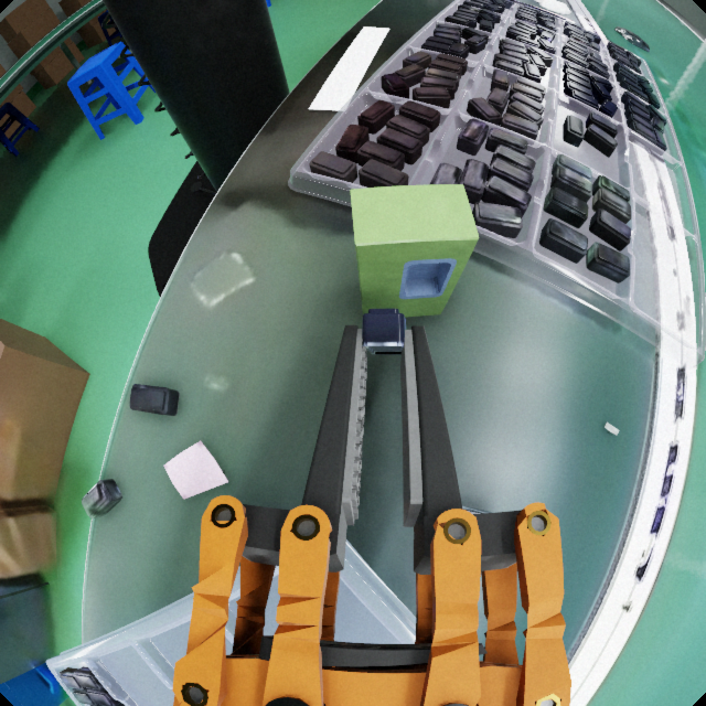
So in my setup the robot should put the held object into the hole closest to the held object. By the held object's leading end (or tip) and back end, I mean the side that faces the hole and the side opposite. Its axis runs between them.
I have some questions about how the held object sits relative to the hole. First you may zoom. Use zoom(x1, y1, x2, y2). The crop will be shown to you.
zoom(250, 170, 490, 410)
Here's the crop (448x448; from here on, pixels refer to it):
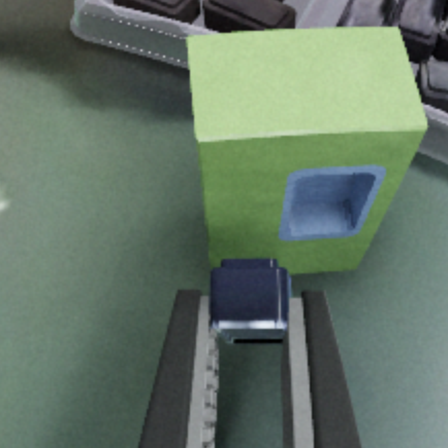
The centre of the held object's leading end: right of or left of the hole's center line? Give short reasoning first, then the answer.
Leading end at (254, 272), hole at (327, 207)
Gap along the axis ≈ 13.2 mm
Pushed straight in, it lands at (247, 213)
Its miss has a component of 80.1 px left
Scale that way ≈ 4.8 px/mm
Offset = 80.1 / 4.8 = 16.7 mm
Answer: Left
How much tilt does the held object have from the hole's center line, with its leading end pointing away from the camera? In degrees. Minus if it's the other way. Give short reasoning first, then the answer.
Leading end at (254, 272)
10 mm back along its center line: (254, 321)
If it were straight, that would be at (259, 319)
The difference has a component of 1.5 px away from the camera
At about 1.39 px/mm, that's 1.5 / 1.39 = 1.1 mm
Its back end leans asin(1.1 / 10) = 6° that way, so its leading end points towards the camera
Answer: -6
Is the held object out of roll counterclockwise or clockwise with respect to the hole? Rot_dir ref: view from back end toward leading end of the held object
Counterclockwise
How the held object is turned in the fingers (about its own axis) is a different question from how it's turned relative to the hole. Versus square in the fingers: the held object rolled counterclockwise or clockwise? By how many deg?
Counterclockwise, 6 deg
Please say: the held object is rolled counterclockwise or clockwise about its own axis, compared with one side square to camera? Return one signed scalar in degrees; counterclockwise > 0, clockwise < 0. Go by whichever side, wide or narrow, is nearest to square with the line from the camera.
5
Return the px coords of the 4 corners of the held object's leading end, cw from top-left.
(219, 258), (277, 257), (283, 284), (235, 284)
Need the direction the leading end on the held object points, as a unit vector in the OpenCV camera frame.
[0.02, -0.99, 0.11]
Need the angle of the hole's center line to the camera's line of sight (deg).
65 deg
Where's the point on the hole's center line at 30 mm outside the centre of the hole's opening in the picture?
(348, 346)
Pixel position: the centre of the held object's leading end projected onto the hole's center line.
(337, 265)
